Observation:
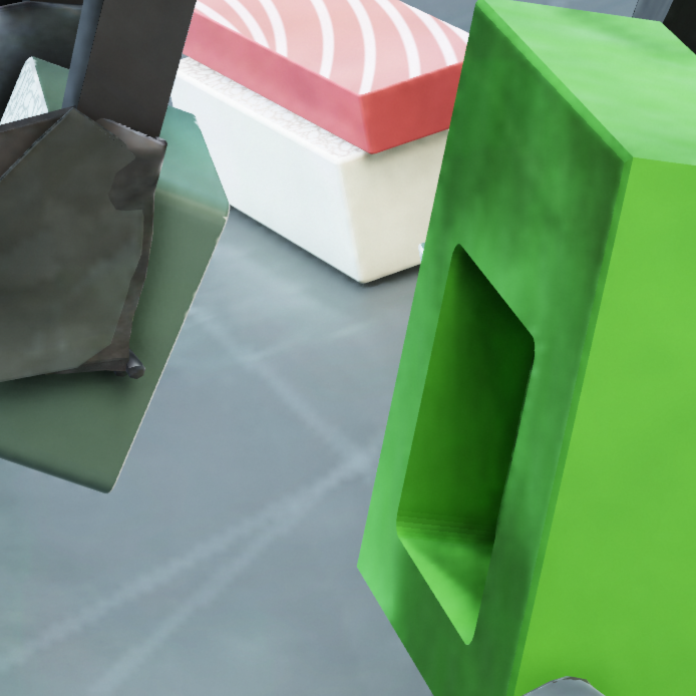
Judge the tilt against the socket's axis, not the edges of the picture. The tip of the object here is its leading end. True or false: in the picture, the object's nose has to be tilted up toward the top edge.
True

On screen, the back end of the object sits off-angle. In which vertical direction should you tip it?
Down

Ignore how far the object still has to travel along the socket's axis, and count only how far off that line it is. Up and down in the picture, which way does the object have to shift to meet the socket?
Down
